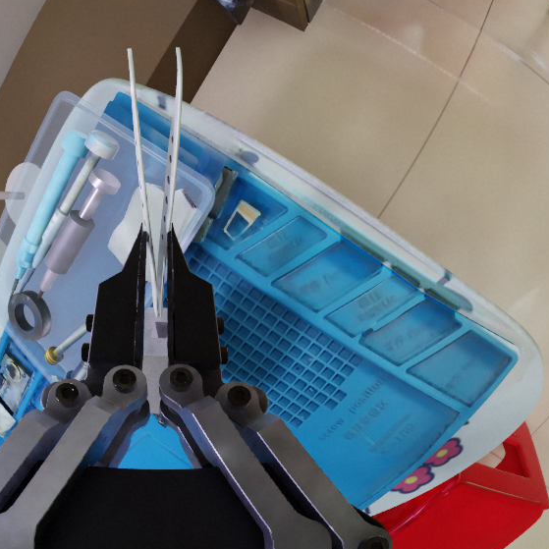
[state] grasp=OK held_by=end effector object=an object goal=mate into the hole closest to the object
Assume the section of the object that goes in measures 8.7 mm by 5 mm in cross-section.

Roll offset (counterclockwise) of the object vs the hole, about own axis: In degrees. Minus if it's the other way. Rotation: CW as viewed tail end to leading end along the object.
+23

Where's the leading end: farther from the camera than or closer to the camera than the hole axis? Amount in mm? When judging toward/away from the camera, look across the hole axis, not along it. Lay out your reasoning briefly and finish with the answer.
Leading end at [157, 311], hole at [160, 329]
Gap along the axis ≈ 11.6 mm
Pushed straight in, it lands at [161, 329]
Its miss has a component of 0.1 px farther from the camera
Scale that way ≈ 1.42 px/mm
Offset = 0.1 / 1.42 = 0.1 mm
=> farther, 0.1 mm

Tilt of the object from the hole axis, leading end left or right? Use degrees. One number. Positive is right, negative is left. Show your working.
Leading end at [157, 311]
50 mm back along its center line: [156, 220]
If it were straight, that would be at [141, 209]
The difference has a component of 13.2 px right
At about 2.69 px/mm, that's 13.2 / 2.69 = 4.9 mm
Its tail end leans asin(4.9 / 50) = 6° that way, so its leading end points left
=> -6

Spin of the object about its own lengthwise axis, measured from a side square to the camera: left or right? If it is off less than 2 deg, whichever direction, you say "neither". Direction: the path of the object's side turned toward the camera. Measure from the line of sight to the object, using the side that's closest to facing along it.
right

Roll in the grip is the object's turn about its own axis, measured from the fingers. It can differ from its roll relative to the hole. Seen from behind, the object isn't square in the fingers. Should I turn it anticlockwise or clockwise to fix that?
clockwise

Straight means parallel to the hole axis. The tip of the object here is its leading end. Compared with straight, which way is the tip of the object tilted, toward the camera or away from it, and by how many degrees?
Away from the camera, 10°
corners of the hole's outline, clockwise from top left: [155, 321], [170, 322], [166, 338], [150, 337]
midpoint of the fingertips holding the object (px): [157, 224]
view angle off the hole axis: 48 deg
